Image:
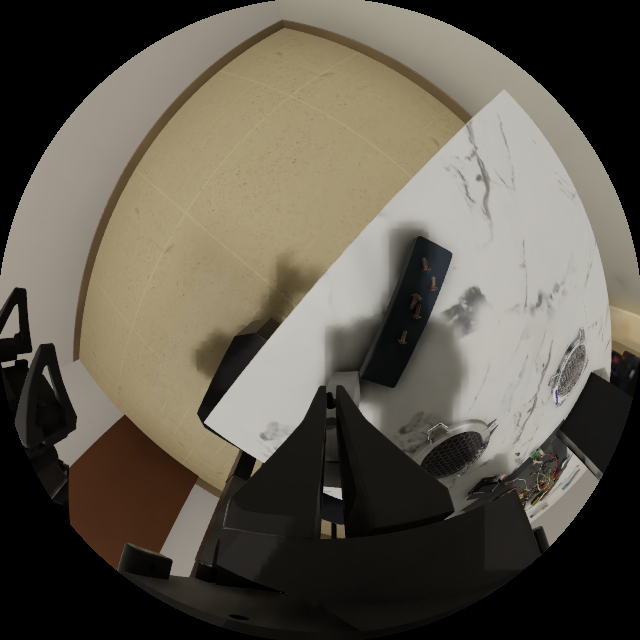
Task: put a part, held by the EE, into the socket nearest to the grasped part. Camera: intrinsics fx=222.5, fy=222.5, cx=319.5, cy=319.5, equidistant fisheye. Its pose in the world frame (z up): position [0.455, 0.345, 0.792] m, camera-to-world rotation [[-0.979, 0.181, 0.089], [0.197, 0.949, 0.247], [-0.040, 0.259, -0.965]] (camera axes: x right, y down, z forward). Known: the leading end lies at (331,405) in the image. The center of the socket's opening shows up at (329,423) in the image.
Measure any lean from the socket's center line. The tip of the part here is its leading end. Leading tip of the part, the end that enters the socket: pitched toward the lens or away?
Away
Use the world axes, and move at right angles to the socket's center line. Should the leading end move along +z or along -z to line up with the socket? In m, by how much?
0.0069 m -z
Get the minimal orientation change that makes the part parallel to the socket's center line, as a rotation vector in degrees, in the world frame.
[19, -1, 0]
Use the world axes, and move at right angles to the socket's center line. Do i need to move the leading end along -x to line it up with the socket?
no
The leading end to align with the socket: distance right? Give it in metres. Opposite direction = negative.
-0.0027
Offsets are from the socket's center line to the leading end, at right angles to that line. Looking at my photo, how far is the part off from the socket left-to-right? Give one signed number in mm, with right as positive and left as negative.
+2.7 mm
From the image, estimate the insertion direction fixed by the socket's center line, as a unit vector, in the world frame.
[0.05, 1.00, 0.00]
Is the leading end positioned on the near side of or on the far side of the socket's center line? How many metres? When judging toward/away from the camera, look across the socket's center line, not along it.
0.0072 m to the near side
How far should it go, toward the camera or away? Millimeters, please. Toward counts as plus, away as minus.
-7.2 mm
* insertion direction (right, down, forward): [0.15, 0.96, 0.25]
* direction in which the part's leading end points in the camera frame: [0.15, 0.82, 0.56]
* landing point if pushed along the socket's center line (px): (335,430)
